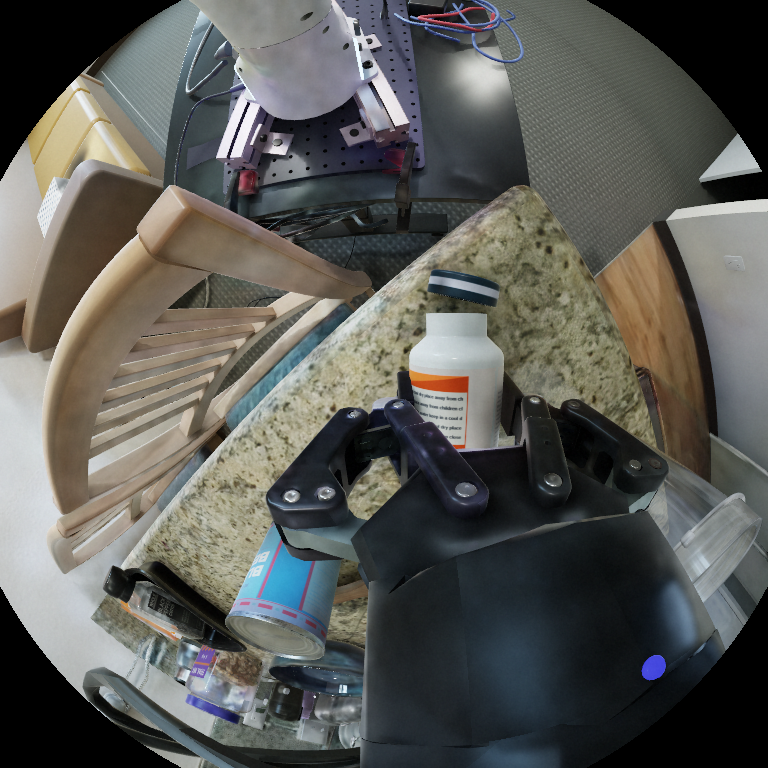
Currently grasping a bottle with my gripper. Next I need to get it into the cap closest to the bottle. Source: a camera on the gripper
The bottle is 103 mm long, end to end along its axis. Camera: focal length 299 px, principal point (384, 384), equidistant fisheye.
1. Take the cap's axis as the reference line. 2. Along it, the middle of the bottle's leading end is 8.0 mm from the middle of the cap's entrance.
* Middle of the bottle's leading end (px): (456, 313)
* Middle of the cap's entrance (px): (461, 299)
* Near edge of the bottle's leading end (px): (456, 312)
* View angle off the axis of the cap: 89°
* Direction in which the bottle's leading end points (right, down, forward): [-0.03, -0.98, -0.21]
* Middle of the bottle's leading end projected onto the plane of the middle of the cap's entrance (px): (459, 298)
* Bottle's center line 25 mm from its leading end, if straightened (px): (446, 359)
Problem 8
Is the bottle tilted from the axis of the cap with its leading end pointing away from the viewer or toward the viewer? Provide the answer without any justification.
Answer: Away
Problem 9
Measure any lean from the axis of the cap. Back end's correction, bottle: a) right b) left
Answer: b
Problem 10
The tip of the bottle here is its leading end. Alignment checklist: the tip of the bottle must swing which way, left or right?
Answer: right
